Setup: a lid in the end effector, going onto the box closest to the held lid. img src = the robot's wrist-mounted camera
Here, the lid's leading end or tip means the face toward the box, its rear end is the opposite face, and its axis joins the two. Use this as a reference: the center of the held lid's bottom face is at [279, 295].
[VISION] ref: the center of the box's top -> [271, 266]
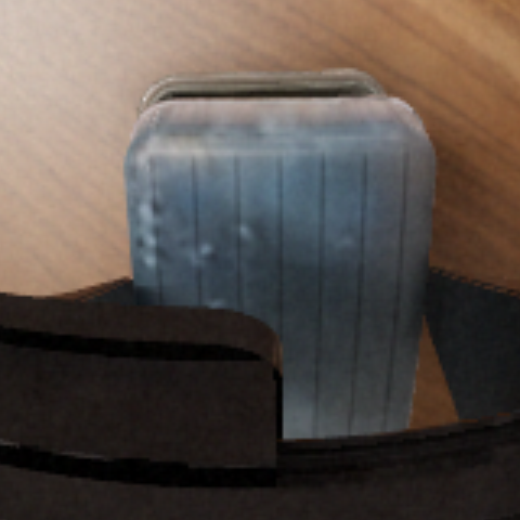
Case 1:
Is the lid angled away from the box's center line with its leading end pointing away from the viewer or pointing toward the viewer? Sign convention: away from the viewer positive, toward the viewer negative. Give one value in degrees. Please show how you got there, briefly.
Leading end at [279, 295]
20 mm back along its center line: [281, 334]
If it were straight, that would be at [288, 323]
The difference has a component of 9.8 px away from the viewer
At about 3.34 px/mm, that's 9.8 / 3.34 = 2.9 mm
Its rear end leans asin(2.9 / 20) = 8° that way, so its leading end points toward the viewer
Final answer: -8

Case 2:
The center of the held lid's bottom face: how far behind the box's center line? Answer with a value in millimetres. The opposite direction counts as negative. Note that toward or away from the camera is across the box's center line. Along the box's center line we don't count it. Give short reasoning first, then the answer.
Leading end at [279, 295], box at [271, 266]
Gap along the axis ≈ 14.3 mm
Pushed straight on, it lands at [273, 279]
Its miss has a component of 12.5 px away from the viewer
Scale that way ≈ 2.94 px/mm
Offset = 12.5 / 2.94 = 4.3 mm
Final answer: 4.3

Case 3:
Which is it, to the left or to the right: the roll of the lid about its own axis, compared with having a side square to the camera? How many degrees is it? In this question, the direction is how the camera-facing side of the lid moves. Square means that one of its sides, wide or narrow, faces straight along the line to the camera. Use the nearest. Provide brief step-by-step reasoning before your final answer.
Across its leading end, its midline runs from [142, 292] to [414, 287]
Square to the camera, that would run from [143, 297] to [414, 283]
So it's rolled about 2° to the right
Final answer: Right, 2°

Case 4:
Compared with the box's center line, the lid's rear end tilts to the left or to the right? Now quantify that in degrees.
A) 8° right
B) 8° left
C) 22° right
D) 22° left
B
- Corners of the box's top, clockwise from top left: [143, 84], [387, 78], [384, 406], [160, 421]
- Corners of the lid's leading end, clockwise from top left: [128, 97], [426, 92], [397, 429], [158, 433]
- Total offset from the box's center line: 4.3 mm
